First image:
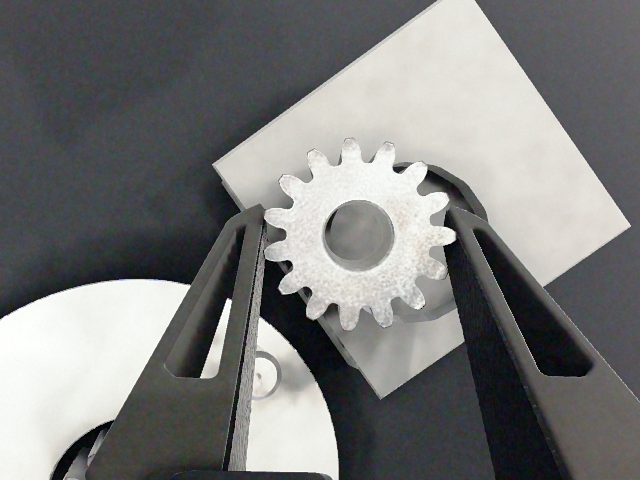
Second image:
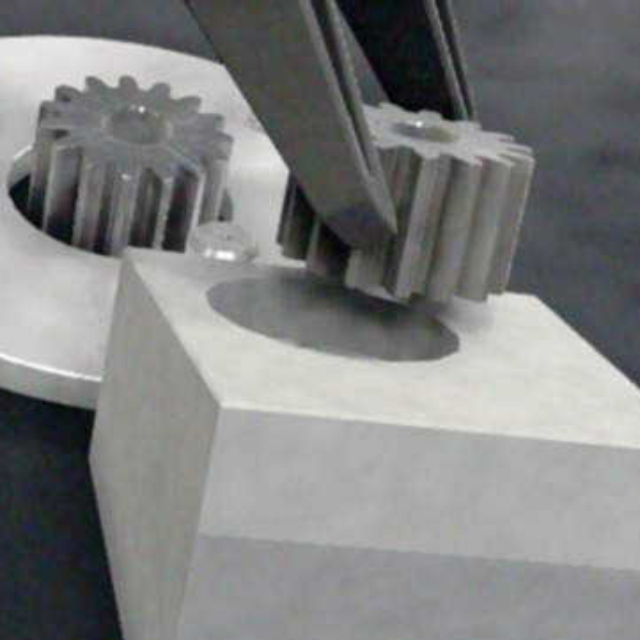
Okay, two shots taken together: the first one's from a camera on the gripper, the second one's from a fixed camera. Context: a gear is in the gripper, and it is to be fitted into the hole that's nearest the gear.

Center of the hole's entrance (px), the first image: (410, 243)
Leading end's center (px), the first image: (352, 232)
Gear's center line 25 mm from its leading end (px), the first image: (358, 235)
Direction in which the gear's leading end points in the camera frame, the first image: [0.01, -0.04, 1.00]
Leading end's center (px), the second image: (390, 266)
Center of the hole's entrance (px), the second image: (333, 318)
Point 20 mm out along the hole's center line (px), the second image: (355, 208)
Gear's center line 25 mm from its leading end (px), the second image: (418, 130)
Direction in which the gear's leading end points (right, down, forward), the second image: [-0.19, 0.92, 0.35]
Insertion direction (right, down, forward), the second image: [-0.19, 0.92, 0.34]
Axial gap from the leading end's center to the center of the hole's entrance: 7.6 mm
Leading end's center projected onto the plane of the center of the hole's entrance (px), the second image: (382, 306)
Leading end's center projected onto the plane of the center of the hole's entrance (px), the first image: (350, 231)
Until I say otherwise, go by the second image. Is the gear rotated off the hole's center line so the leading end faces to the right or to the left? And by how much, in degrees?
Left, 0.1°
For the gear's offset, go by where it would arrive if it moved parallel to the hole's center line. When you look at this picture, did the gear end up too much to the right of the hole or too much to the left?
right
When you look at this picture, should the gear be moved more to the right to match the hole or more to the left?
left
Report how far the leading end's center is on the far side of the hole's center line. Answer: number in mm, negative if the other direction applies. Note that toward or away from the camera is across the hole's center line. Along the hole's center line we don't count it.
15.1
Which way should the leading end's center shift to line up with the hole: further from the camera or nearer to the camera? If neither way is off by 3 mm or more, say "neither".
Nearer
